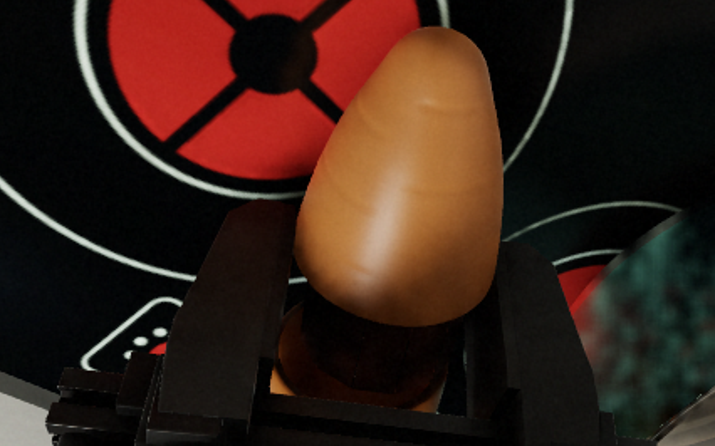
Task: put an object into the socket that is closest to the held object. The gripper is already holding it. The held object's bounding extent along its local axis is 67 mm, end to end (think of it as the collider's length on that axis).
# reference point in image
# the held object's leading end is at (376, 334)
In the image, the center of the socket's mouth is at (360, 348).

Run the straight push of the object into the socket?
No. Swing the object's tail end 5° left, pivoting on its leading end. Shift the object 3.1 mm left and 1.8 mm to the near side. Then push it straight in.
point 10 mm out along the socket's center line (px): (363, 314)
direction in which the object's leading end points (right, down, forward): [-0.23, 0.70, 0.67]
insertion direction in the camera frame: [-0.14, 0.72, 0.68]
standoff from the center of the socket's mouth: 2.8 mm
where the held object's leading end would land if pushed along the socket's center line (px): (375, 343)
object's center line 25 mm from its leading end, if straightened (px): (387, 241)
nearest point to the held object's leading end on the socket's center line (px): (361, 339)
